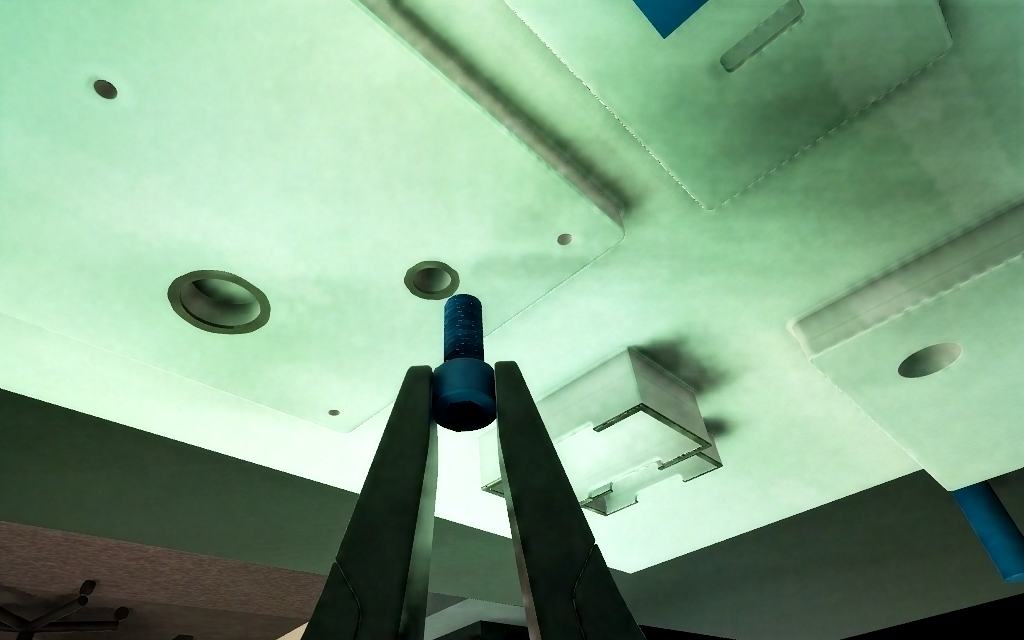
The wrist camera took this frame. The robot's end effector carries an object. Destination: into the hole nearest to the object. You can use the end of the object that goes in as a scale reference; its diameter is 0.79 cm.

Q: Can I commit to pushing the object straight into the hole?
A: Not yet. Swing the object's rear end 5° away from the camera, pivoting on its leading end. Shift the object 7 mm left and 5 mm away from the camera. Then slide it straight in.
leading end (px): (463, 305)
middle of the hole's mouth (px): (432, 281)
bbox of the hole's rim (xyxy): [413, 267, 451, 294]
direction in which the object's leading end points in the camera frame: [-0.07, -0.70, 0.71]
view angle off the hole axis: 45°

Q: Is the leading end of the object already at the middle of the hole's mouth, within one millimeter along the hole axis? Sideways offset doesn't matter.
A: no
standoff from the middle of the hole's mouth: 13 mm
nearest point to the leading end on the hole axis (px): (432, 323)
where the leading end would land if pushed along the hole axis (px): (461, 264)
